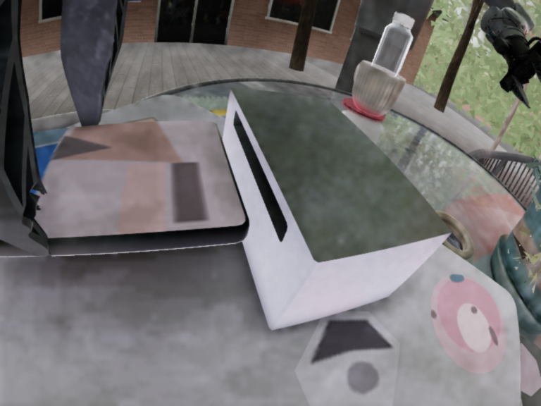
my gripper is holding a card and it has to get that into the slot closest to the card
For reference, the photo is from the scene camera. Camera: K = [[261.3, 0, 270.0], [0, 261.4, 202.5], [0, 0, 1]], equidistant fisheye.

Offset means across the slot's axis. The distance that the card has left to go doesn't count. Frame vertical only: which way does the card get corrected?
Toward the top
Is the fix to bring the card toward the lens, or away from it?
Toward the lens, 7.3 mm.
